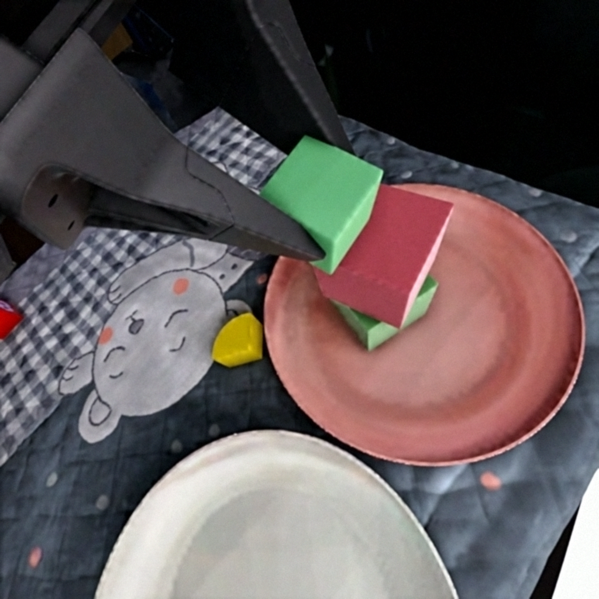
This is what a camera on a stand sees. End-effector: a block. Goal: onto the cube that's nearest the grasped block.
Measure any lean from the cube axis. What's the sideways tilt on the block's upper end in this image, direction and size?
Right, 9°
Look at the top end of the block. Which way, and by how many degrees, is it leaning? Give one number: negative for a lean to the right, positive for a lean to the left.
-9°
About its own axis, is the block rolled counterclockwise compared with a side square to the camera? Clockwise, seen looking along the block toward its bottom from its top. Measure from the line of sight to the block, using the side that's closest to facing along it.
no
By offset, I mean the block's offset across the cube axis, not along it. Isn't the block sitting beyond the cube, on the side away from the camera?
No
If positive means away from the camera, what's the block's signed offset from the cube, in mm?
-12 mm
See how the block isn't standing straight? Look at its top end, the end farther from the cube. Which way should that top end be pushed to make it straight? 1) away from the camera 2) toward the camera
1
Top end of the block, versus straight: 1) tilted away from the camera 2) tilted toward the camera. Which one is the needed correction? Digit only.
1
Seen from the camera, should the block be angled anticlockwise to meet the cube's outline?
Yes
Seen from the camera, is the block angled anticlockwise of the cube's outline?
No
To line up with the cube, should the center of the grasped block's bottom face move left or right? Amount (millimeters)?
right, 25 mm
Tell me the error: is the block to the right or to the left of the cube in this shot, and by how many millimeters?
To the left, 25 millimeters
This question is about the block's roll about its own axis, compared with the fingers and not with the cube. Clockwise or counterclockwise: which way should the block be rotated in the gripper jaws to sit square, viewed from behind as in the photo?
Counterclockwise
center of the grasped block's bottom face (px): [319, 229]
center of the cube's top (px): [379, 228]
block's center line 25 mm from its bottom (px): [319, 190]
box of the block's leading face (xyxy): [269, 186, 369, 275]
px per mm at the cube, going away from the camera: 1.8
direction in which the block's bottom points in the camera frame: [0.06, 0.27, 0.96]
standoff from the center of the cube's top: 21 mm
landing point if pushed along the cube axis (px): [326, 256]
